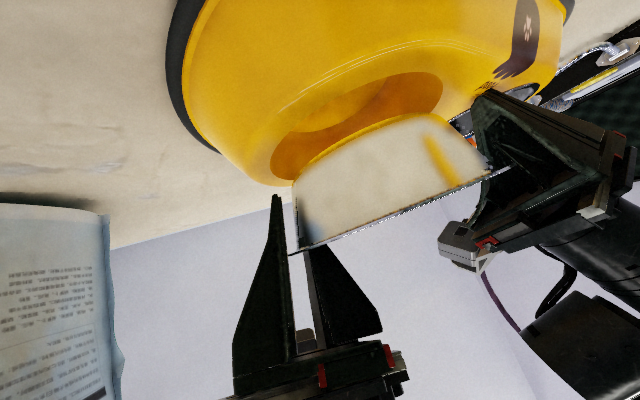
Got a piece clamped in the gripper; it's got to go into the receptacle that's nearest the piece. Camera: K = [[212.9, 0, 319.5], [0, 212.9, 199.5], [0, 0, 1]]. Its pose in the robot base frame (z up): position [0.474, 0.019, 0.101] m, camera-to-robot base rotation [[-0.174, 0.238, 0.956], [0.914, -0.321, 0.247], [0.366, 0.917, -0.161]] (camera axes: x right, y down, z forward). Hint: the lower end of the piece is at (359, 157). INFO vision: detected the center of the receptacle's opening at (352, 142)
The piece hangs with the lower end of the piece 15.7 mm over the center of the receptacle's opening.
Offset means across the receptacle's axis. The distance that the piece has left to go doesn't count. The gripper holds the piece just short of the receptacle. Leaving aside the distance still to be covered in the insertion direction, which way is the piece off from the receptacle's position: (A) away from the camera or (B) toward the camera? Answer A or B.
B

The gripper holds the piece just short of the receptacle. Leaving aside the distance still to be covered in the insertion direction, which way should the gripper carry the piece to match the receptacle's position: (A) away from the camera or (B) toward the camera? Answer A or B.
A

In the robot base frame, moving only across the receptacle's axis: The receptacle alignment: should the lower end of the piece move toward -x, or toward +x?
+x

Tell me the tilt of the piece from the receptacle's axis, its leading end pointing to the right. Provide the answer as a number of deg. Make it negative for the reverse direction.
0

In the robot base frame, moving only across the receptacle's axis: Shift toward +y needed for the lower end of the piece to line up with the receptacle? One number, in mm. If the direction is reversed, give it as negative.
5.1

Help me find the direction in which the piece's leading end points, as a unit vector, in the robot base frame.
[0.00, -0.01, -1.00]

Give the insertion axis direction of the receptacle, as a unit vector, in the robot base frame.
[0.00, 0.00, -1.00]

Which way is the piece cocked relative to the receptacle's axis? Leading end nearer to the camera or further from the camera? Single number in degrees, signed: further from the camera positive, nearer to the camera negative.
0

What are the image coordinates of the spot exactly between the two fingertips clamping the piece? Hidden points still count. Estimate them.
(289, 206)

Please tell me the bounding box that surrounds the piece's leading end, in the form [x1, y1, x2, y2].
[293, 109, 432, 187]

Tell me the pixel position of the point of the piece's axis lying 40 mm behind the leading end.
(384, 211)

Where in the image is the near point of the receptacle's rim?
(333, 99)

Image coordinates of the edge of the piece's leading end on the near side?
(348, 132)

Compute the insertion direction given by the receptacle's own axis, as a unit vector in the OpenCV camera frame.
[-0.37, -0.92, 0.16]

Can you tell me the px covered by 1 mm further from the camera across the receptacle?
0.5

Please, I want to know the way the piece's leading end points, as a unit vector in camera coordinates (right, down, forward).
[-0.37, -0.91, 0.16]

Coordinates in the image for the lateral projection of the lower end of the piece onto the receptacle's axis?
(361, 161)

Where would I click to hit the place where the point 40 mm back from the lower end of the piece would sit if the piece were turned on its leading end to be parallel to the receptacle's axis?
(383, 211)
